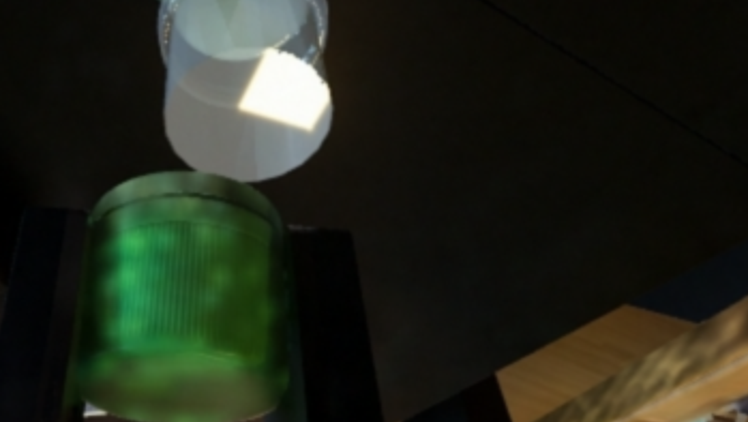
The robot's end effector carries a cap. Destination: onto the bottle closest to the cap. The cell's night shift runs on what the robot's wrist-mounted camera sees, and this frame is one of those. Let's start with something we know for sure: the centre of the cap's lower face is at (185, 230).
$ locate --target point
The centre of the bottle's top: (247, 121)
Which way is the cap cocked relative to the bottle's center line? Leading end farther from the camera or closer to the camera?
Closer

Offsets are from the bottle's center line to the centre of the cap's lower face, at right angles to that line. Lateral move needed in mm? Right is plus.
8 mm

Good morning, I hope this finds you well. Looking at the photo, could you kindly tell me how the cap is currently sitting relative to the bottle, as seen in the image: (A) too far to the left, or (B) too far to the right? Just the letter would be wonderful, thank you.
A
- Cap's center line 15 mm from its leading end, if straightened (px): (182, 325)
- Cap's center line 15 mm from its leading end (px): (181, 334)
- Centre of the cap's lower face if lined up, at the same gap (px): (250, 165)
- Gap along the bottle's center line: 8 mm
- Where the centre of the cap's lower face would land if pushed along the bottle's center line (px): (186, 187)

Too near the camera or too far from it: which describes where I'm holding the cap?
Too far from it.

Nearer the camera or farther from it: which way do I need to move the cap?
Nearer the camera.

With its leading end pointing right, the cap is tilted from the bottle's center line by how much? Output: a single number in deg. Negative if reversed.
+1
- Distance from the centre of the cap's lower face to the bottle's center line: 14 mm
